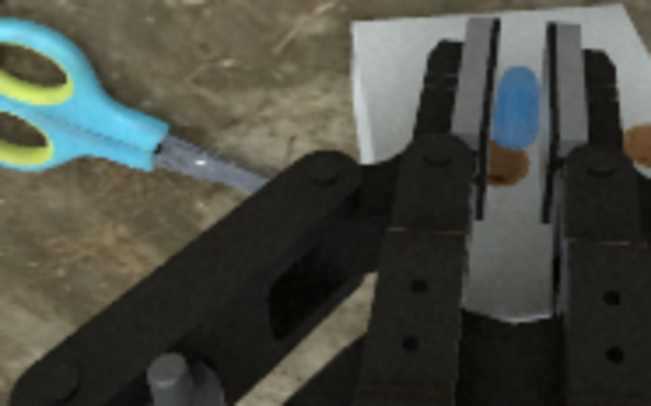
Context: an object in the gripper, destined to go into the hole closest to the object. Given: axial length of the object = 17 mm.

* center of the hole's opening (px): [496, 162]
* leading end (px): [514, 131]
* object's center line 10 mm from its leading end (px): [517, 100]
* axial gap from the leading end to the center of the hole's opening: 8.4 mm
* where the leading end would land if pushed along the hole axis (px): [510, 157]
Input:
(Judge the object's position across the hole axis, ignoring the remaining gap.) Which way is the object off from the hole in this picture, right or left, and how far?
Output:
Right, 3.1 mm
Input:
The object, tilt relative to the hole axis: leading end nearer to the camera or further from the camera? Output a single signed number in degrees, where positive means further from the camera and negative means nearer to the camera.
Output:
5
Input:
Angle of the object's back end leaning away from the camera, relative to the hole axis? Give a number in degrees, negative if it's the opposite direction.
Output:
-5
